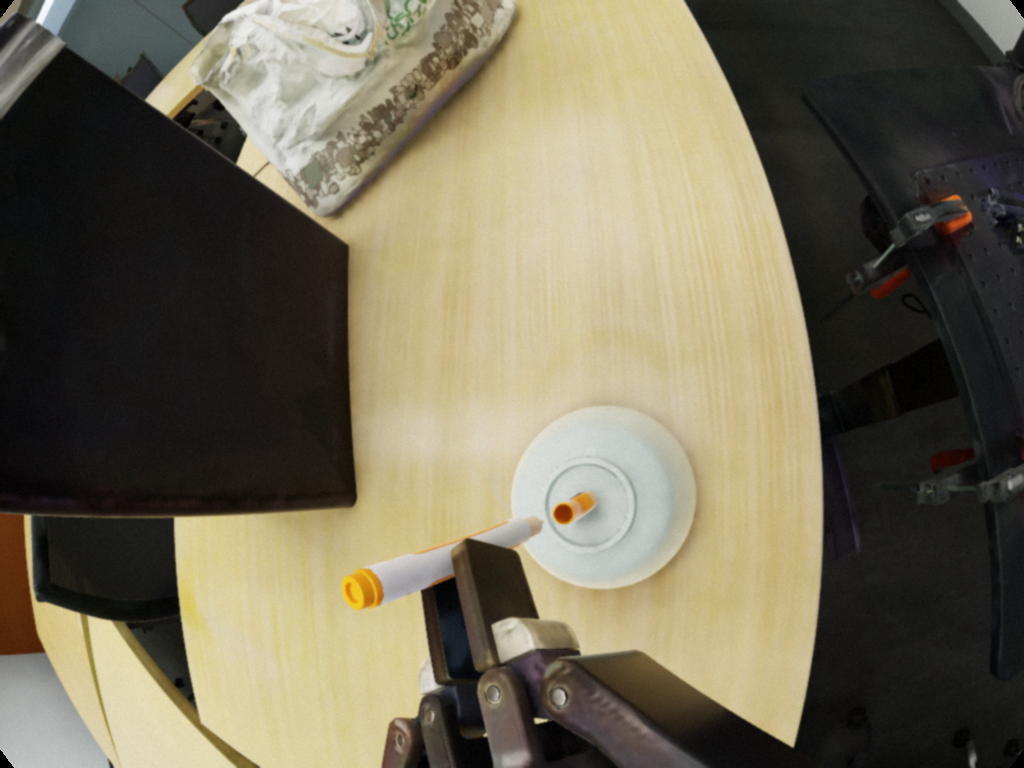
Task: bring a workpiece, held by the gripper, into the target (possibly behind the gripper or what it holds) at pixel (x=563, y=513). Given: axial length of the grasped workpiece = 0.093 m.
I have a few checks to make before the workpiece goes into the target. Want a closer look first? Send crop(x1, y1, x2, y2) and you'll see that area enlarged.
crop(500, 450, 610, 560)
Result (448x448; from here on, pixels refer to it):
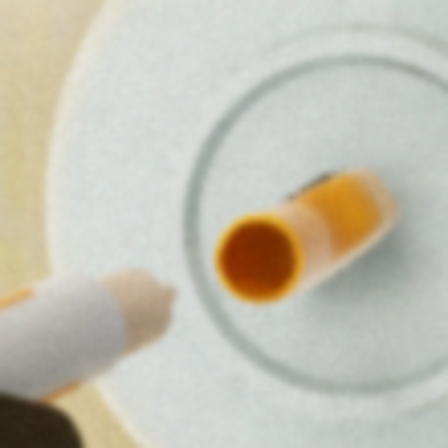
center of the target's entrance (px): [258, 259]
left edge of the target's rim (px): [220, 258]
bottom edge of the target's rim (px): [258, 298]
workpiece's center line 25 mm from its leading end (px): [36, 352]
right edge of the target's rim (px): [297, 259]
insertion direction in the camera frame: [0.35, 0.19, 0.92]
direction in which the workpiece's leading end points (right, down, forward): [0.53, 0.06, 0.85]

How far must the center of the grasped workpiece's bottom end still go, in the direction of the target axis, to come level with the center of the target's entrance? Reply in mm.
Can't tell exactly when looking along the axis: about 24 to 46 mm. A side view would help.
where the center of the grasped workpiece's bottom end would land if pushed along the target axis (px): [240, 264]
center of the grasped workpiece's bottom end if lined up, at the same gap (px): [192, 285]
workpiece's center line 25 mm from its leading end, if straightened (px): [89, 323]

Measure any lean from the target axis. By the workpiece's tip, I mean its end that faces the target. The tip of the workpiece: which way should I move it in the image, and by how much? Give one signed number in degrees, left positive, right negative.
11.8°

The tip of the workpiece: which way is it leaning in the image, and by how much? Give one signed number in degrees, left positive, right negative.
-11.8°

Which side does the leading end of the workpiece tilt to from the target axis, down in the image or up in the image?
up

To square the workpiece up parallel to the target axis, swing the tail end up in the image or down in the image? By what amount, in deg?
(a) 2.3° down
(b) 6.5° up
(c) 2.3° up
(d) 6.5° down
b

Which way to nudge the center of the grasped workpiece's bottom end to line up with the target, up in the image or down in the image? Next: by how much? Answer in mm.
up, 0.7 mm

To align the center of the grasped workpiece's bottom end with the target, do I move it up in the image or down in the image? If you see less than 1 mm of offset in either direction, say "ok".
ok

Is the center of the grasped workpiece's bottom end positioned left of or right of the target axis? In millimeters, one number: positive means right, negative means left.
-2.1
